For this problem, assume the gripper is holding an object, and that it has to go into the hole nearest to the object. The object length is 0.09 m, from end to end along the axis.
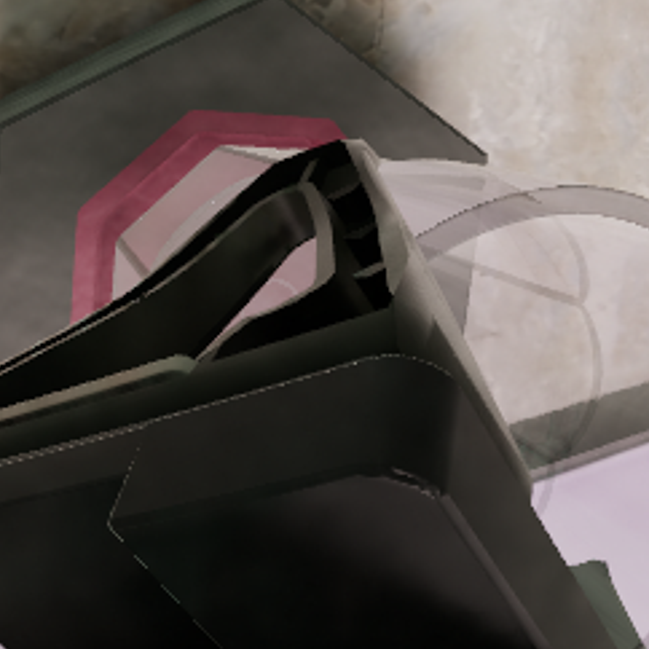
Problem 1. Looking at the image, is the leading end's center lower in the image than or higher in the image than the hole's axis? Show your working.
Leading end at (263, 303), hole at (246, 287)
Gap along the axis ≈ 18.2 mm
Pushed straight in, it lands at (236, 279)
Its miss has a component of 9.7 px up in the image
Scale that way ≈ 4.58 px/mm
Offset = 9.7 / 4.58 = 2.1 mm
=> higher
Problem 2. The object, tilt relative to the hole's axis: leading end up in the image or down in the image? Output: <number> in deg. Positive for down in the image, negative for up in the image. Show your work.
Leading end at (263, 303)
10 mm back along its center line: (283, 319)
If it were straight, that would be at (280, 318)
The difference has a component of 1.6 px down in the image
At about 5.1 px/mm, that's 1.6 / 5.1 = 0.3 mm
Its tail end leans asin(0.3 / 10) = 2° that way, so its leading end points up in the image
=> -2
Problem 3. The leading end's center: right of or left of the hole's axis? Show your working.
Leading end at (263, 303), hole at (246, 287)
Gap along the axis ≈ 18.2 mm
Pushed straight in, it lands at (236, 279)
Its miss has a component of 9.5 px left
Scale that way ≈ 4.59 px/mm
Offset = 9.5 / 4.59 = 2.1 mm
=> left
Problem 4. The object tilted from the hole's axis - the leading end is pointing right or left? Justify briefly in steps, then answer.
Leading end at (263, 303)
10 mm back along its center line: (283, 319)
If it were straight, that would be at (280, 318)
The difference has a component of 3.5 px right
At about 5.12 px/mm, that's 3.5 / 5.12 = 0.7 mm
Its tail end leans asin(0.7 / 10) = 4° that way, so its leading end points left
=> left
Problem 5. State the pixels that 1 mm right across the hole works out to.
4.6
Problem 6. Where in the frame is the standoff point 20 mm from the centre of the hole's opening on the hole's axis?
(276, 315)
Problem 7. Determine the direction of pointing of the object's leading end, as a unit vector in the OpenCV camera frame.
[-0.42, -0.18, 0.89]
